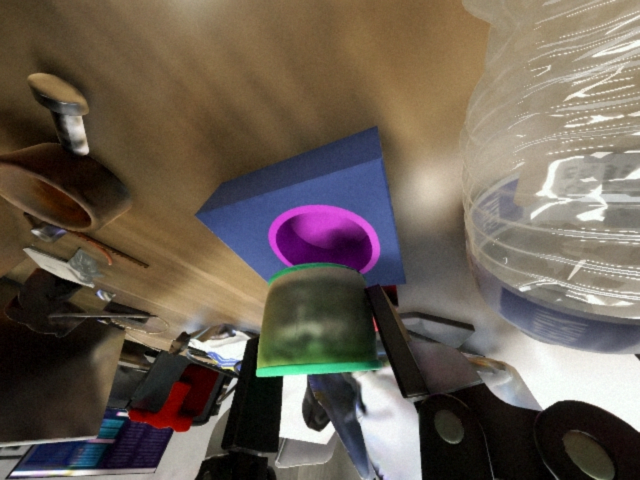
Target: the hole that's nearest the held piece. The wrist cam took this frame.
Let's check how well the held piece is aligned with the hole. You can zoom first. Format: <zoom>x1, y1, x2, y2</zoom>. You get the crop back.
<zoom>220, 150, 500, 430</zoom>
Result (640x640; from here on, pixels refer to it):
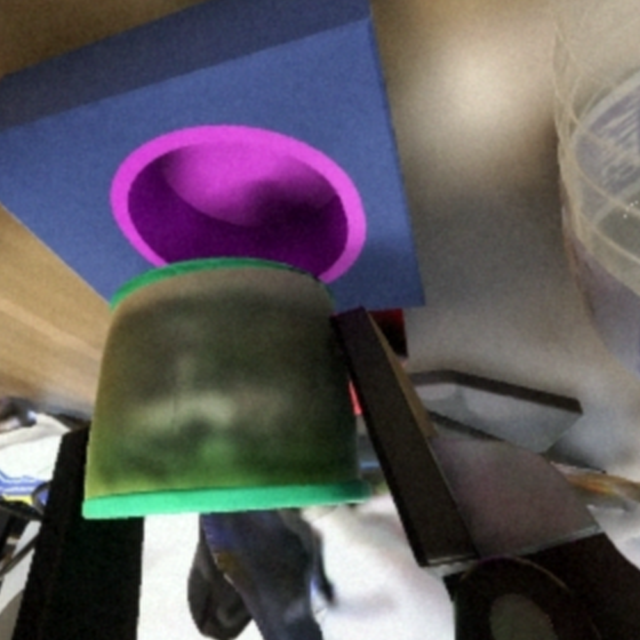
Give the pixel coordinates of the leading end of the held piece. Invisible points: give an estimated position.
(224, 312)
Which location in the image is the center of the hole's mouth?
(237, 229)
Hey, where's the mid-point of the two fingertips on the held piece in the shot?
(227, 381)
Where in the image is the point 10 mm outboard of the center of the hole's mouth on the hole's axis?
(231, 266)
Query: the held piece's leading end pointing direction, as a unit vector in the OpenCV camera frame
[-0.04, -0.81, 0.59]
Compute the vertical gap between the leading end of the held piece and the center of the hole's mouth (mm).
16
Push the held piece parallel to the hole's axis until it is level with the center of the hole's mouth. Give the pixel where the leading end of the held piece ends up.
(233, 253)
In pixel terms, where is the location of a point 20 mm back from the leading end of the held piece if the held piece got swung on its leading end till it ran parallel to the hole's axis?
(209, 406)
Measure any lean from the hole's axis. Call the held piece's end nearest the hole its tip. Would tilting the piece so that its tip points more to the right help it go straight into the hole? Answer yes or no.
yes
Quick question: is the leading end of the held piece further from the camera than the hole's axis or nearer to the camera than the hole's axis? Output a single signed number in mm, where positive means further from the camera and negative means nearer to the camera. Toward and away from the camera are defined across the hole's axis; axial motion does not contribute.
9
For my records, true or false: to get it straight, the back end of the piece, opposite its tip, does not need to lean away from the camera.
True
